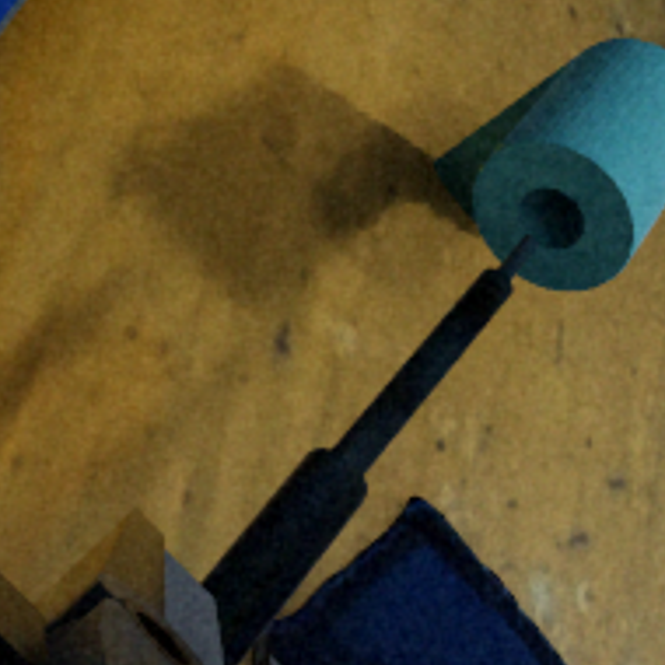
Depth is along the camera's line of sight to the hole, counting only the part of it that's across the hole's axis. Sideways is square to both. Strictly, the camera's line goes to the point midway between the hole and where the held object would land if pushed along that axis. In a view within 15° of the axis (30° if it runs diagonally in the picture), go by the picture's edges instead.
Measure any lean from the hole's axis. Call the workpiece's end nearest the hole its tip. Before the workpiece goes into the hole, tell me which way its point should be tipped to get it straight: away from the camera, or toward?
Away

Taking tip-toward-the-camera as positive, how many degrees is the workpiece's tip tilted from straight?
9 degrees

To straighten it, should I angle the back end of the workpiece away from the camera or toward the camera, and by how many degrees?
Toward the camera, 9 degrees
